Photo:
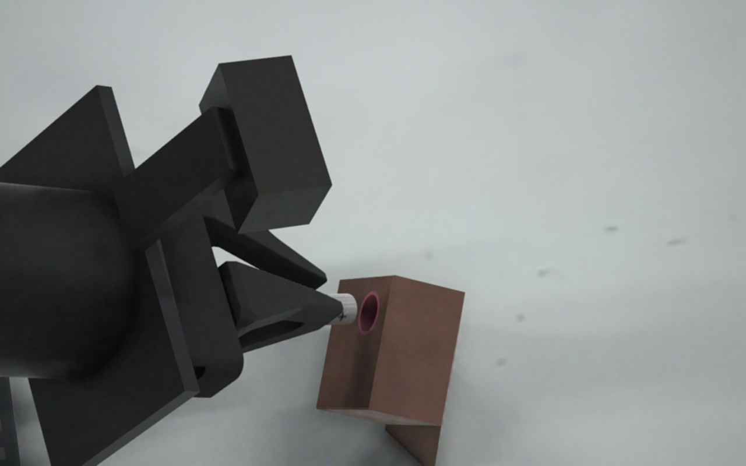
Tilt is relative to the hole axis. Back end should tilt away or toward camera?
away
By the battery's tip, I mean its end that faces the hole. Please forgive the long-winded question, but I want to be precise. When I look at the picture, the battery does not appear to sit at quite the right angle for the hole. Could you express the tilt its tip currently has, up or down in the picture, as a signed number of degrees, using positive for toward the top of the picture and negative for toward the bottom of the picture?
+12°
